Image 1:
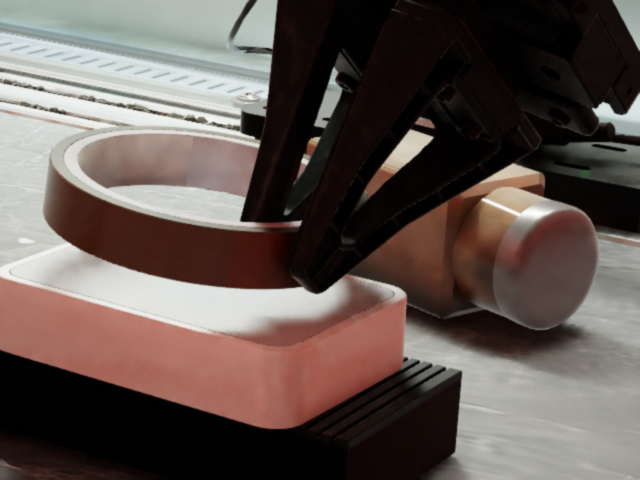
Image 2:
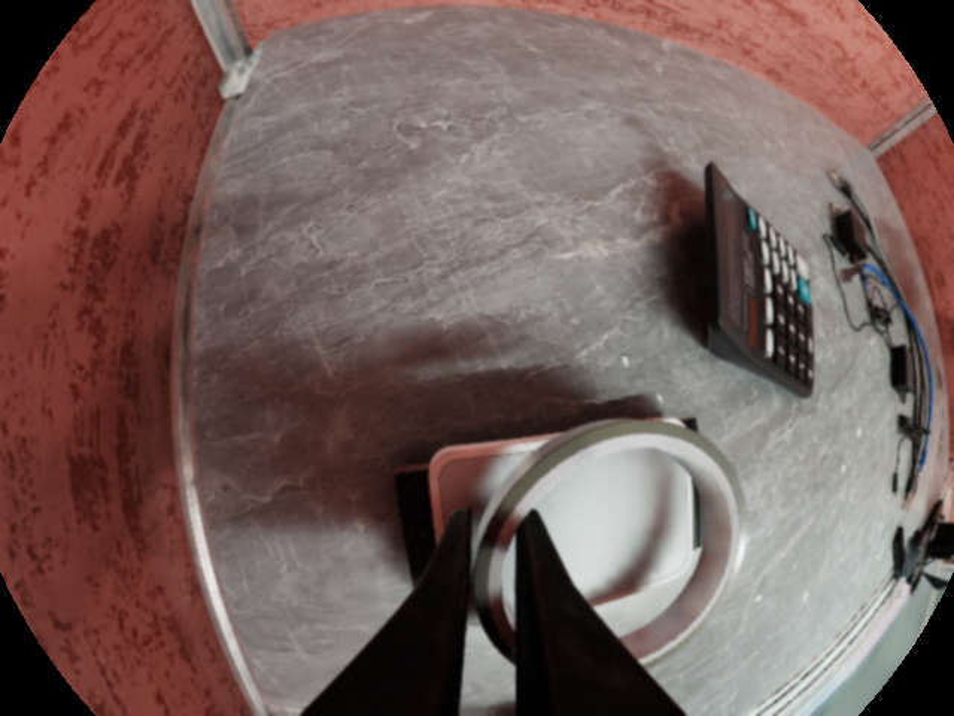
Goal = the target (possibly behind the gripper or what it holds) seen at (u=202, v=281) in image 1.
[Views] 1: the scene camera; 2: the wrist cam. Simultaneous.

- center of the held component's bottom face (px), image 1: (202, 229)
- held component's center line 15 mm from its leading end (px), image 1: (210, 179)
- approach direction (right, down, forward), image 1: [-0.06, 0.95, 0.29]
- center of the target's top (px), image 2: (582, 529)
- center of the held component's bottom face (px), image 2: (611, 553)
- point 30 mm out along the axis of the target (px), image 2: (621, 555)
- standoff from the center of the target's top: 12.5 mm
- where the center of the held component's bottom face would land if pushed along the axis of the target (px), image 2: (596, 542)
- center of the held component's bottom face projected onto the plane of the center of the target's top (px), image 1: (200, 271)
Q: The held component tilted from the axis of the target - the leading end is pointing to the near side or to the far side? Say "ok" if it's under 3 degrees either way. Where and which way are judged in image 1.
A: ok
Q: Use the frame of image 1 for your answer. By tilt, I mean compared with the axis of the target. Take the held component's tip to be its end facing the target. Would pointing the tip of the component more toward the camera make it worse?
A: No
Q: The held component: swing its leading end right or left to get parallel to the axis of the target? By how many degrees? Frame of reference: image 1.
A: right, 6 degrees
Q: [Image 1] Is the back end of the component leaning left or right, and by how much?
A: Right, 6°
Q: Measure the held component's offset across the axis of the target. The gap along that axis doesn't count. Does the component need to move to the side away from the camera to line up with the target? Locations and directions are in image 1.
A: No
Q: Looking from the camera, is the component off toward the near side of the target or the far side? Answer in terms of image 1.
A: Far side
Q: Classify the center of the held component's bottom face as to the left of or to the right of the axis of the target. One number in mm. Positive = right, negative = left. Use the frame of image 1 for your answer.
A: -0.6
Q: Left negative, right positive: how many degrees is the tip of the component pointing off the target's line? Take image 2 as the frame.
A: 6°
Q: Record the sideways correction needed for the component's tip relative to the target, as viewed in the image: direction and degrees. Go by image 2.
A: Left, 6°
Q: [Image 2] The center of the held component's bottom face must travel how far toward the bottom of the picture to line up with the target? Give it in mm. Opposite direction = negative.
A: -6.1
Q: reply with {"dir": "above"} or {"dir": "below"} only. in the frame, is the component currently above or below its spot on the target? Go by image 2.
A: {"dir": "below"}
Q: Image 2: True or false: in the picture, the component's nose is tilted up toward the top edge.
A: True
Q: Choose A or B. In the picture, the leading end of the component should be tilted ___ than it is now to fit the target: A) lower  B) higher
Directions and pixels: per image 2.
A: A
